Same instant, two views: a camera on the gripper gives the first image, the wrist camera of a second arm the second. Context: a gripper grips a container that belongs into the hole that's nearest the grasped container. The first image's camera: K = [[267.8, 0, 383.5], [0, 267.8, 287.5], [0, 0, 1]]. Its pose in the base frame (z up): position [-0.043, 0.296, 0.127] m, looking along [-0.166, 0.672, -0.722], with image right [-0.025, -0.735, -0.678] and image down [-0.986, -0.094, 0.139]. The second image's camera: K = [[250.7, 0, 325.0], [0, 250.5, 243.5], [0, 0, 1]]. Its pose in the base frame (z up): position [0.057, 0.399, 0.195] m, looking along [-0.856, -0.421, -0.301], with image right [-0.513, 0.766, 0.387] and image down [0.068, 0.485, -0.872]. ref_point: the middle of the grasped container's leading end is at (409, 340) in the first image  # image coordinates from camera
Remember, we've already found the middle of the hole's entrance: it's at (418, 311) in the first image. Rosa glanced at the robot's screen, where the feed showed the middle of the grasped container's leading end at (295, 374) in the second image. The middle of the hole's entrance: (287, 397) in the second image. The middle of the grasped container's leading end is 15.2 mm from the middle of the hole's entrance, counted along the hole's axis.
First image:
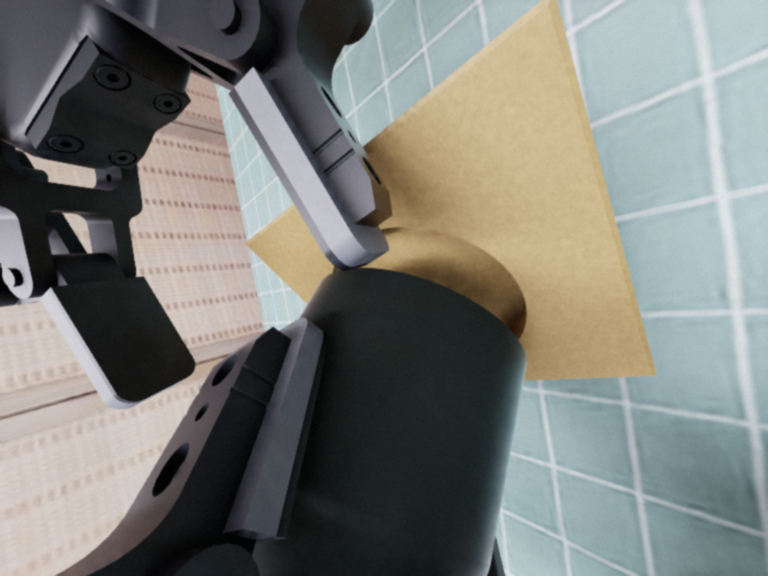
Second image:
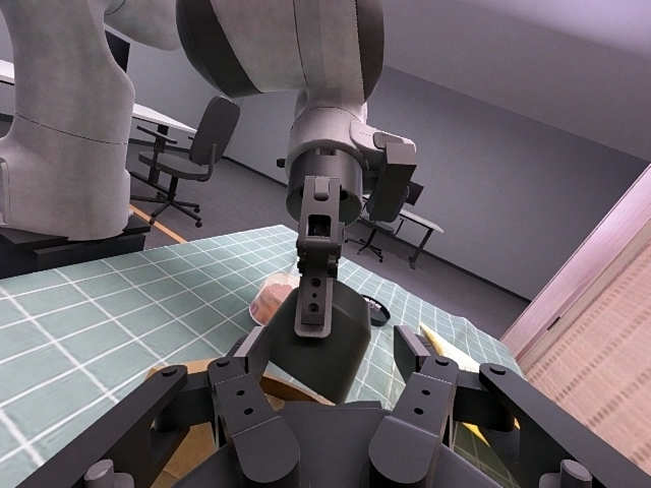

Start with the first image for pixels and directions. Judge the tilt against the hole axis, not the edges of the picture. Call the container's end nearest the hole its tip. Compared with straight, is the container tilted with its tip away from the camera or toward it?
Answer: It's tilted with its tip toward the camera.
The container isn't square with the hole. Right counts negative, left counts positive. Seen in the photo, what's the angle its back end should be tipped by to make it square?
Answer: -2.6°
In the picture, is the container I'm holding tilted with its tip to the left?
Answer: No
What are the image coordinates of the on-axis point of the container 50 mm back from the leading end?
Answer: (348, 499)
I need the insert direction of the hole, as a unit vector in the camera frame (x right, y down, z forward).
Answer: [0.33, -0.67, 0.67]
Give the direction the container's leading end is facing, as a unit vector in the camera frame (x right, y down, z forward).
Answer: [0.38, -0.76, 0.53]
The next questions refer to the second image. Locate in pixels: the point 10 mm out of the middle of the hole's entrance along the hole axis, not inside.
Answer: (293, 382)
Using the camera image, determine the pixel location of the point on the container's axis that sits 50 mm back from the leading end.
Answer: (331, 313)
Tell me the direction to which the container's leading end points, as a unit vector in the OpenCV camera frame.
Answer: [-0.51, 0.76, -0.39]
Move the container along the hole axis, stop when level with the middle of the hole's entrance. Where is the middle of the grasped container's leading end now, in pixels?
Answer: (286, 397)
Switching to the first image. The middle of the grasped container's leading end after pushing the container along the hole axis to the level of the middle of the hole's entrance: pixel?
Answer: (419, 310)
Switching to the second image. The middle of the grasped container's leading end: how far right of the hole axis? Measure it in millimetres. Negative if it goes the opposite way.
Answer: -0.6
